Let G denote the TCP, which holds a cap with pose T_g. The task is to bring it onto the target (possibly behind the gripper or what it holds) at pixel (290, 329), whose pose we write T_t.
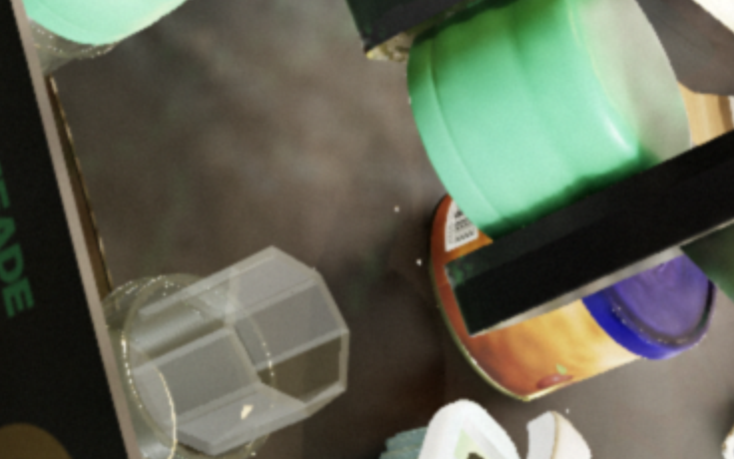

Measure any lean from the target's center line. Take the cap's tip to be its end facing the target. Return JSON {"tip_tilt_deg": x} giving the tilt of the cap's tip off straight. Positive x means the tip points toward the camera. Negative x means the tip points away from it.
{"tip_tilt_deg": 4}
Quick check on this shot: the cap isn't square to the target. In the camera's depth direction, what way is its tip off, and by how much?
Toward the camera, 4°
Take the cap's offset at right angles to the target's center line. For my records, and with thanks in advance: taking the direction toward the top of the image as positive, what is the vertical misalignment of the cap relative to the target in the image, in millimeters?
+10.1 mm
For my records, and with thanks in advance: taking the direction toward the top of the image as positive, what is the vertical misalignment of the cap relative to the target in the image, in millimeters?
+10.1 mm
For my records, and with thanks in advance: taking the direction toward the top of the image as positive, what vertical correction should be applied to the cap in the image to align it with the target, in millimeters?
-10.1 mm
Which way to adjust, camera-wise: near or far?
Far.
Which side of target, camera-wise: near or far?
Near.
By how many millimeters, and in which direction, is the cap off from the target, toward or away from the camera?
2.5 mm toward the camera
